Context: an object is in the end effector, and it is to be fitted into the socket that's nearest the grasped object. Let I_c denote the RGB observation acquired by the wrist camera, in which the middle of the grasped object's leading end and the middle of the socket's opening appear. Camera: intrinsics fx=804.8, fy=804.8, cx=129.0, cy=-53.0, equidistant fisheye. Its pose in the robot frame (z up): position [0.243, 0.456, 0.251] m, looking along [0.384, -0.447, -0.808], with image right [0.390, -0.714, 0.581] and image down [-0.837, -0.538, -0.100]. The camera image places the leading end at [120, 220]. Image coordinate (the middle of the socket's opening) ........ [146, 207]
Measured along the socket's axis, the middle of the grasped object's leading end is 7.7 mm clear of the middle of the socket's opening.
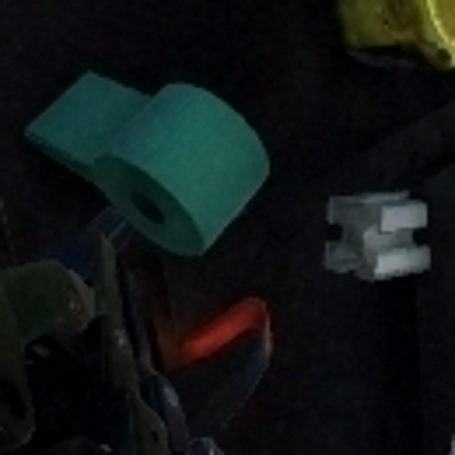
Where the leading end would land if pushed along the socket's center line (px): [140, 200]
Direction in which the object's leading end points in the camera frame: [0.65, -0.55, 0.51]
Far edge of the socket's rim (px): [141, 213]
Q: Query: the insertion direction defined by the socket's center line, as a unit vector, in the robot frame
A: [0.91, -0.41, 0.00]
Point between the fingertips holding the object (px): [80, 269]
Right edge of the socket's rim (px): [163, 223]
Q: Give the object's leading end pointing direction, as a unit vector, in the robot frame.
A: [0.92, -0.40, 0.02]
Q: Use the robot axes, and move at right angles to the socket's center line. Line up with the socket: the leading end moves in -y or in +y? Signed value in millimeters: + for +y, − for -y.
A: -2.1
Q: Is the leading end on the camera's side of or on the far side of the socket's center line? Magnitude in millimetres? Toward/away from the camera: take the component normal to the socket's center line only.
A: Can't tell exactly from this view: probably between 5.0 mm to the camera's side and 7.0 mm to the far side. I'd look again from closer, or from another side.
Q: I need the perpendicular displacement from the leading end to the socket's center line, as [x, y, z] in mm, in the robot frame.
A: [-0.9, -2.1, 0.9]
